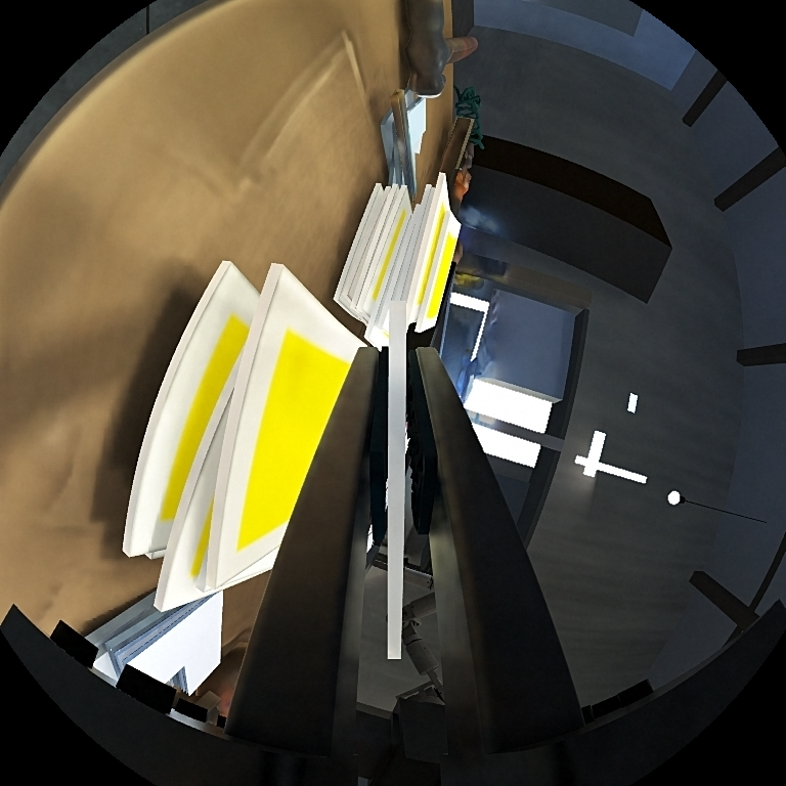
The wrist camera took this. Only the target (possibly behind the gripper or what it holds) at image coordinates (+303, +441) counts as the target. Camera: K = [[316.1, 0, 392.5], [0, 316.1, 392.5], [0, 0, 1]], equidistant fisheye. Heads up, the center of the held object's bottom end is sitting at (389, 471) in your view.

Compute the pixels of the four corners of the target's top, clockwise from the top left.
(282, 266), (370, 339), (318, 515), (210, 602)
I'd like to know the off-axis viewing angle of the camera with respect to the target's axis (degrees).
68
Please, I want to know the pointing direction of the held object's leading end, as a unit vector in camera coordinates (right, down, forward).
[-1.00, -0.01, 0.00]
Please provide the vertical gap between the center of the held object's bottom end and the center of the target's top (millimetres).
38.7
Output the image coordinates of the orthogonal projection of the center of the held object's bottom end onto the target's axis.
(389, 473)
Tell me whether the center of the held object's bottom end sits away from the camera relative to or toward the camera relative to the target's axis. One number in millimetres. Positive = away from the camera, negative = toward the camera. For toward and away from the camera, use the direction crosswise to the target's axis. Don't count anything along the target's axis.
-1.0
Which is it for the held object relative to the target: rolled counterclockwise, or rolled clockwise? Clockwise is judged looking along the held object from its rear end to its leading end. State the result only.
counterclockwise
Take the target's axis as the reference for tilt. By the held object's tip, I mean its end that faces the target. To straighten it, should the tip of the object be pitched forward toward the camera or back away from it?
The tip should be pitched back away from the camera.
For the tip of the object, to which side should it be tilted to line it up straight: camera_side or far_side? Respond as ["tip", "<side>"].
["tip", "far_side"]
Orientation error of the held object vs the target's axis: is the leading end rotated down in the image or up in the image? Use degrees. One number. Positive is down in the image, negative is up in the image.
19
